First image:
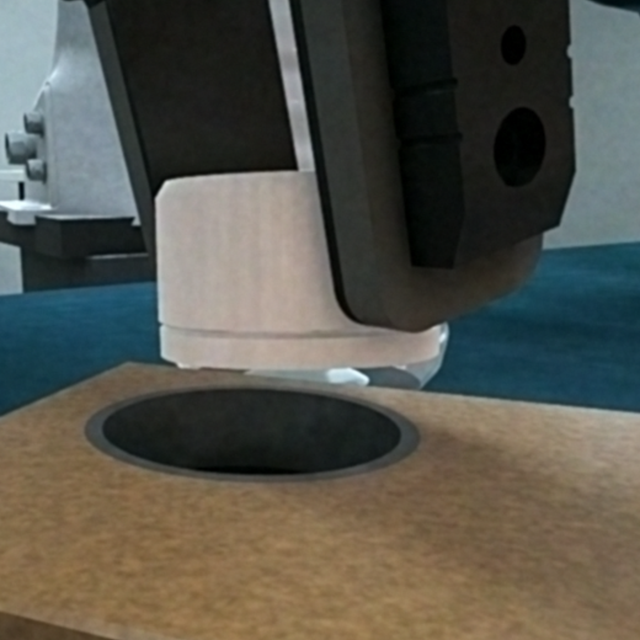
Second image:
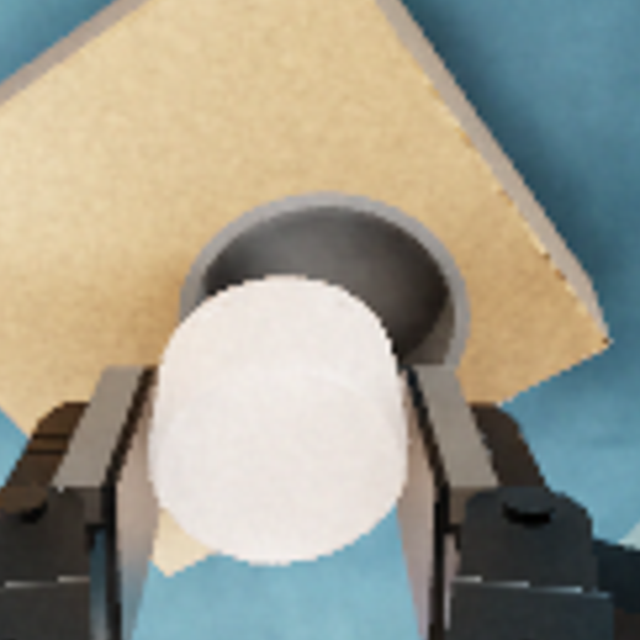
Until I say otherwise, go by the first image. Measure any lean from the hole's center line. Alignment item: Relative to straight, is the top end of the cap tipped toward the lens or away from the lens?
The top end is tipped 3° away from the lens.
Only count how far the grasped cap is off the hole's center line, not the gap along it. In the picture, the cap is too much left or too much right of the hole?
Too much right
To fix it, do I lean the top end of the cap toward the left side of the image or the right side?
Right side
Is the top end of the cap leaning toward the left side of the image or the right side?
Left side
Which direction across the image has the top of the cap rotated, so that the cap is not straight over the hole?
Left
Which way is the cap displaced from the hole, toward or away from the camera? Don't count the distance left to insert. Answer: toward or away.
toward
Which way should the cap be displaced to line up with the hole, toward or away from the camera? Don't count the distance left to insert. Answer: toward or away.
away
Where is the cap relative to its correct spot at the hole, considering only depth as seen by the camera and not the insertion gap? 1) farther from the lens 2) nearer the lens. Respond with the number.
2
